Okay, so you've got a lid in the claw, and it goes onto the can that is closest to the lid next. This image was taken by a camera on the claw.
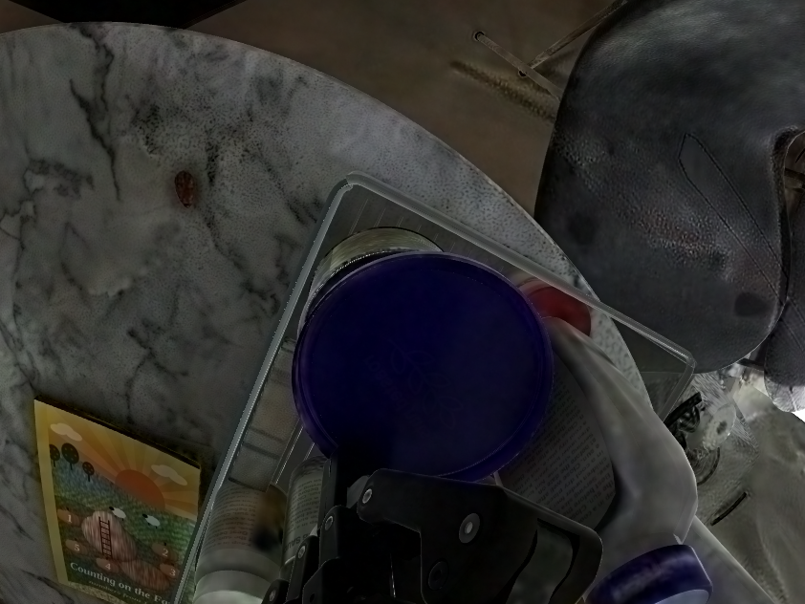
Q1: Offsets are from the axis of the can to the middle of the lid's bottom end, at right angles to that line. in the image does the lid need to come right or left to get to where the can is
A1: left

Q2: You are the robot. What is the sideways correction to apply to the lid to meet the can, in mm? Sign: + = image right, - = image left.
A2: -6 mm

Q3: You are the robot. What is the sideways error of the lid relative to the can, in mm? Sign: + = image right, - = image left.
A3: +6 mm

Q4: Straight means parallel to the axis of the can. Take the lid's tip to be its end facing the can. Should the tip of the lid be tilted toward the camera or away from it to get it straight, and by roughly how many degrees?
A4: Toward the camera, 2.7°

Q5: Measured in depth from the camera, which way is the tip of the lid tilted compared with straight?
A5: Away from the camera

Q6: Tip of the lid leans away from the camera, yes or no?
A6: Yes

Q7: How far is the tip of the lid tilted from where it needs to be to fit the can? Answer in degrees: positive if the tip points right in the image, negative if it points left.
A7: +3.0°

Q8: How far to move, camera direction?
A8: 6 mm away from the camera.

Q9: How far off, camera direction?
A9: 6 mm too close to the camera.

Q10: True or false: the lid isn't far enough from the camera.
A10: True
